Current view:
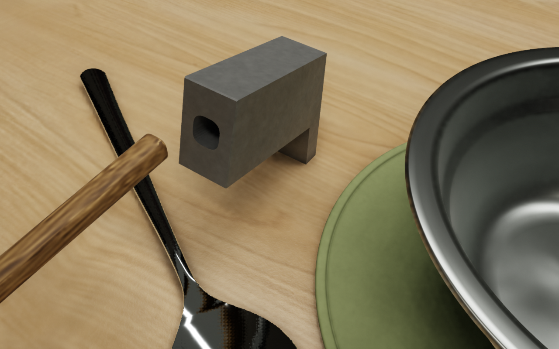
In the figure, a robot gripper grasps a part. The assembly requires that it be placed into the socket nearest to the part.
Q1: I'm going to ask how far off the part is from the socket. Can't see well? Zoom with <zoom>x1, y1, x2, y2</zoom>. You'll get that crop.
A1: <zoom>70, 40, 270, 240</zoom>
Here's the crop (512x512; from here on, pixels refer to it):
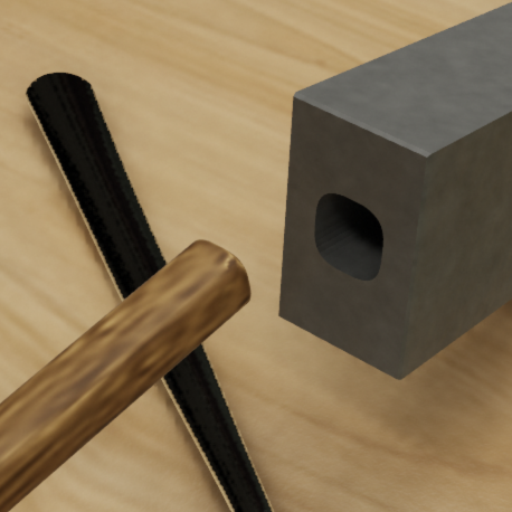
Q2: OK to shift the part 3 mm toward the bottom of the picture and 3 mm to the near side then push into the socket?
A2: No. Tilt the part's rear end 10.9 deg toward the top of the picture and 11.4 deg to the near side, pivoting on its leading end. Then make that move, and slide it straight in.
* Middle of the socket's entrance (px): (348, 237)
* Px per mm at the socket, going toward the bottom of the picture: 9.1
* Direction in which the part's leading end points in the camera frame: [0.55, -0.62, 0.56]
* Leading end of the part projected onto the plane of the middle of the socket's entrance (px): (315, 219)
